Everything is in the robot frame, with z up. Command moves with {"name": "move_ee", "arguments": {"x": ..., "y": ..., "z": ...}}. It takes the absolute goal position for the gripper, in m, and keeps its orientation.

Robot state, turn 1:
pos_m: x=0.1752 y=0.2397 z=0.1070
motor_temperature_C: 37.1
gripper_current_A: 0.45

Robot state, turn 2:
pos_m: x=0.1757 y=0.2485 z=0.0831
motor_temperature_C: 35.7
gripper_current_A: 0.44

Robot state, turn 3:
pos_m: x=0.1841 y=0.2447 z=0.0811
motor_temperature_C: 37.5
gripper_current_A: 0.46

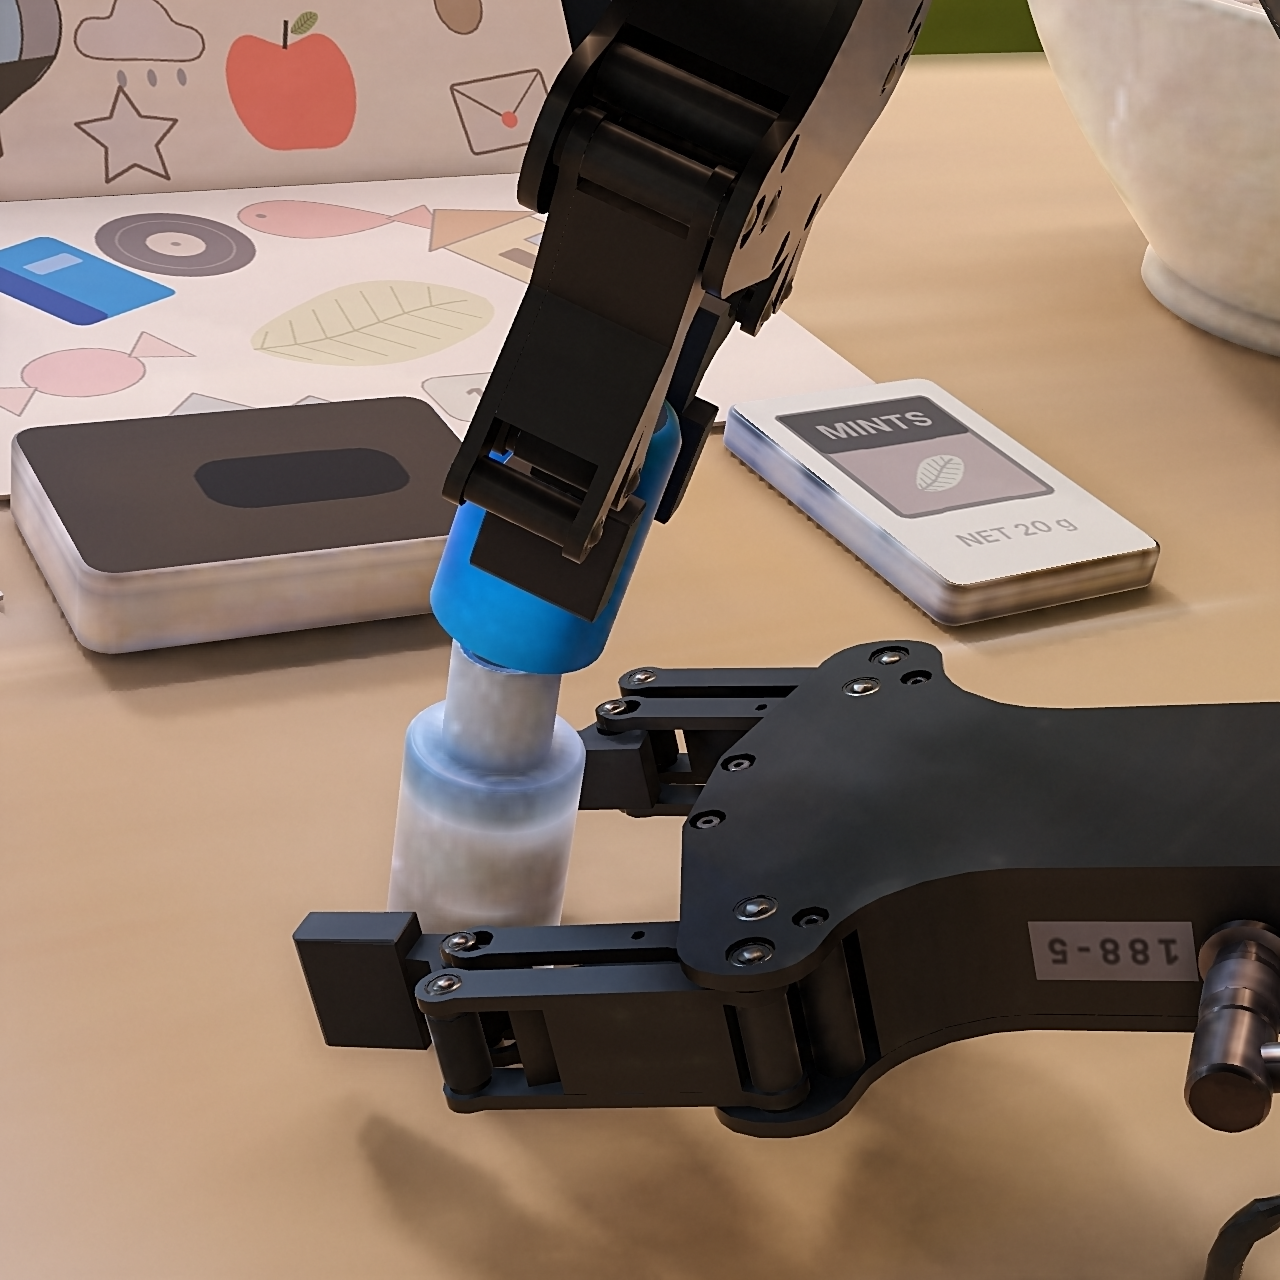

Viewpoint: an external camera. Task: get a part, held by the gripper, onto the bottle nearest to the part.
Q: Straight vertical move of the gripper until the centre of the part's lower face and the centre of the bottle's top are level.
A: {"name": "move_ee", "arguments": {"x": 0.1841, "y": 0.2447, "z": 0.0782}}
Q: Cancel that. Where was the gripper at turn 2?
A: x=0.1757 y=0.2485 z=0.0831
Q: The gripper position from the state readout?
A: x=0.1841 y=0.2447 z=0.0811
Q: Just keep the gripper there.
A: {"name": "move_ee", "arguments": {"x": 0.1841, "y": 0.2447, "z": 0.0811}}
